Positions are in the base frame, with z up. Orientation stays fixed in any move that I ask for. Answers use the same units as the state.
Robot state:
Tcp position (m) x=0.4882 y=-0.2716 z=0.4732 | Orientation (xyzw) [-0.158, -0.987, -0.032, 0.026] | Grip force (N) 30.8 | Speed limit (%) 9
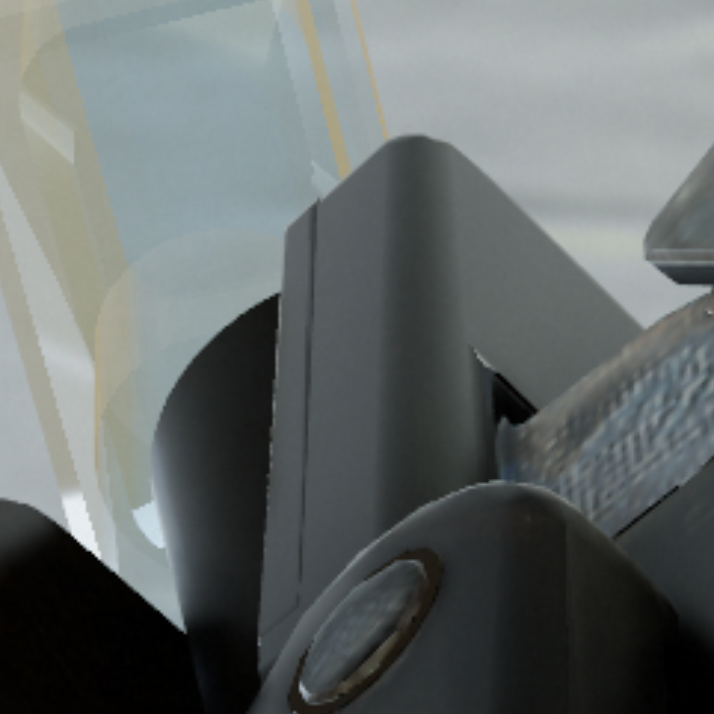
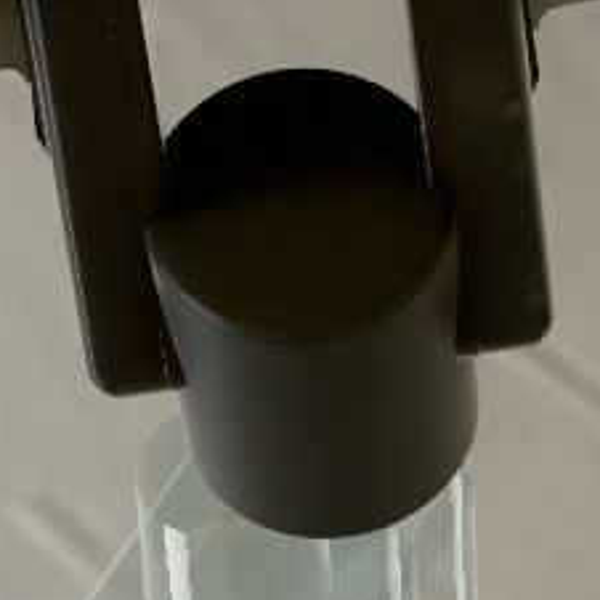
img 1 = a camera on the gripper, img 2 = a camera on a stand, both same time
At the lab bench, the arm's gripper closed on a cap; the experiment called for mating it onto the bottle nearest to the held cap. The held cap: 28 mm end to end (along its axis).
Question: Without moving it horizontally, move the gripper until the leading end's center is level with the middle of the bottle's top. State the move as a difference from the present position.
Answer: x=0.0000 y=0.0000 z=-0.0067
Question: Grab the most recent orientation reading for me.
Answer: [-0.158, -0.987, -0.032, 0.026]
